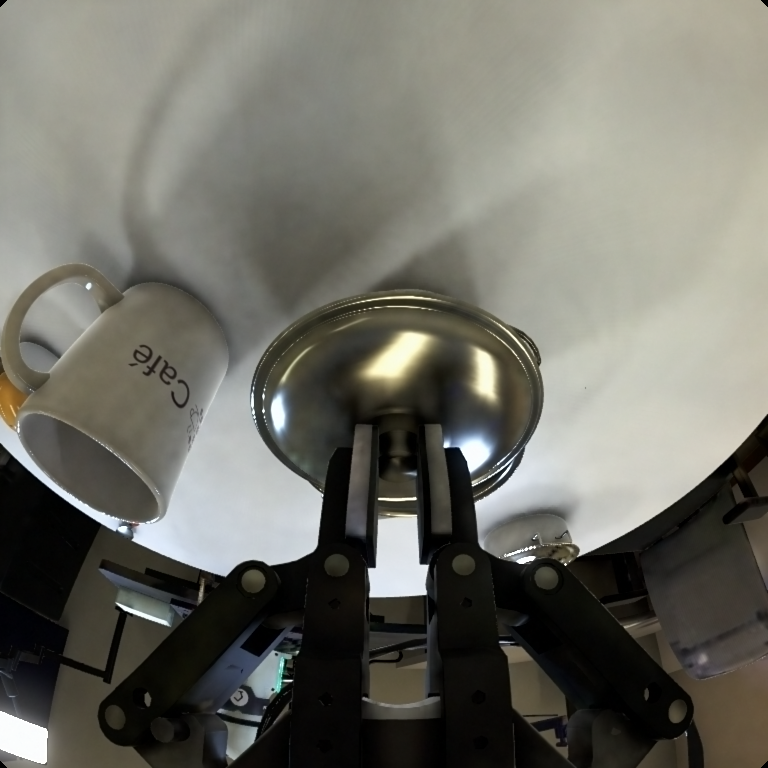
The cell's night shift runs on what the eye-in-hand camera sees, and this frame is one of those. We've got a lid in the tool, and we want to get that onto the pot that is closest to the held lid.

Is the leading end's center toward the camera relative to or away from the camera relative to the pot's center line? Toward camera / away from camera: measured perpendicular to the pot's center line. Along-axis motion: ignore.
Toward
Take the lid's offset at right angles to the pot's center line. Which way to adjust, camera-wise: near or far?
Far.
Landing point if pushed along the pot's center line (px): [397, 406]
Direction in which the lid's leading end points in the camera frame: [0.01, -0.66, 0.75]
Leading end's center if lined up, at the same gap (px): [411, 479]
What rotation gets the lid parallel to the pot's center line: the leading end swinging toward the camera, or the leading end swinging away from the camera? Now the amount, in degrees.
0°
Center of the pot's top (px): [410, 462]
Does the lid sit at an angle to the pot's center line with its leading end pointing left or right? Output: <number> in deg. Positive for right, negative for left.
-1
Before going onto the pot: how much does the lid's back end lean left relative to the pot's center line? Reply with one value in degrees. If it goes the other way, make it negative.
-1
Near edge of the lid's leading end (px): [390, 290]
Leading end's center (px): [397, 424]
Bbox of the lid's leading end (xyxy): [251, 291, 542, 499]
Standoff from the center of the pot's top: 8 mm
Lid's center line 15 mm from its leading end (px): [398, 461]
